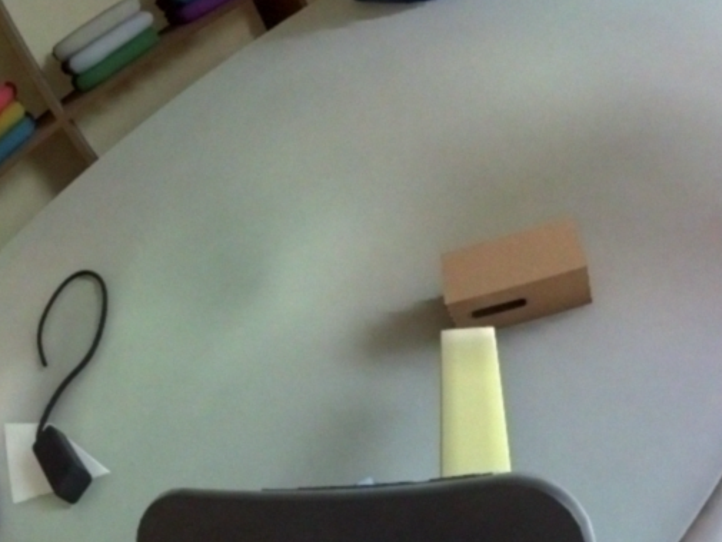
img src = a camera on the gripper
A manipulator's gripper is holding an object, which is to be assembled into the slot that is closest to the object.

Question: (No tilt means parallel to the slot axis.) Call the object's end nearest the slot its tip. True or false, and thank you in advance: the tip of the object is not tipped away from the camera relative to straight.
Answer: False
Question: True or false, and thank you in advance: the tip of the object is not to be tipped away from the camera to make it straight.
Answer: True
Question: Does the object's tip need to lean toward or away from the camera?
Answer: It needs to lean toward the camera.
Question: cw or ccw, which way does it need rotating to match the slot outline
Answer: ccw
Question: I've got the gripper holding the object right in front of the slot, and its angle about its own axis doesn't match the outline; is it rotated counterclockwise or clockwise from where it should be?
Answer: It's rotated 13° clockwise from where it should be.
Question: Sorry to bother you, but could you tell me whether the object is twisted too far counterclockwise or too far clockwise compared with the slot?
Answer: Clockwise
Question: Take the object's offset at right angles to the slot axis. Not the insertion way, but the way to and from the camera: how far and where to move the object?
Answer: 11 mm farther from the camera
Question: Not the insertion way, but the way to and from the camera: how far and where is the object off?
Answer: 11 mm too close to the camera
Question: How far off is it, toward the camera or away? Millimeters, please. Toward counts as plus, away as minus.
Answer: +11 mm
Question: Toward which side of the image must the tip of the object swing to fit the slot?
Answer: Left
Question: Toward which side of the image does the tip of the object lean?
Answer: Right
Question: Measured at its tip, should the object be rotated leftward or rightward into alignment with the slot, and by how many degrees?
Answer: Leftward, 2°
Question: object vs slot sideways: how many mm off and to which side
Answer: 18 mm, left
